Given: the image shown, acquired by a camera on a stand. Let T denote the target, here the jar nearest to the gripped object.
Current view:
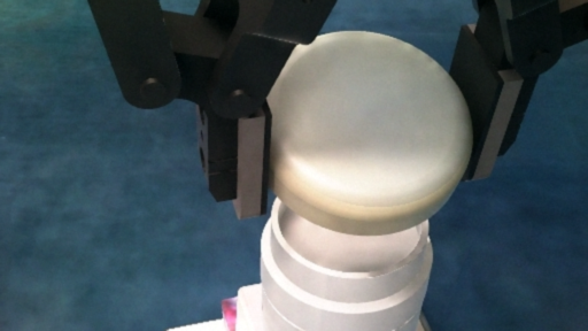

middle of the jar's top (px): (350, 218)
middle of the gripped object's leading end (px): (357, 140)
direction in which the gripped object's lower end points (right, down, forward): [-0.12, 0.52, 0.85]
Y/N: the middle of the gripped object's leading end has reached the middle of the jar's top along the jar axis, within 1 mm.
no
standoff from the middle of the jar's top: 27.8 mm
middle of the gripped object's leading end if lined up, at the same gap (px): (358, 141)
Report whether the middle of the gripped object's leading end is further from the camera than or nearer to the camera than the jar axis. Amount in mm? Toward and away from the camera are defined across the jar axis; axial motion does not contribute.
further, 0.2 mm
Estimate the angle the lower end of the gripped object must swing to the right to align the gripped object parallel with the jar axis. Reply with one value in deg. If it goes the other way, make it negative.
7
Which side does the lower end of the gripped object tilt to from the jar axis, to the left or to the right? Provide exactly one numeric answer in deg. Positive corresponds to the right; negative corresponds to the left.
-7
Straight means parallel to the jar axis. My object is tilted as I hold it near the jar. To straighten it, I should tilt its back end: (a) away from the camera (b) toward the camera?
a
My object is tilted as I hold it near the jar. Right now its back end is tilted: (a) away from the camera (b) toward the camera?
b
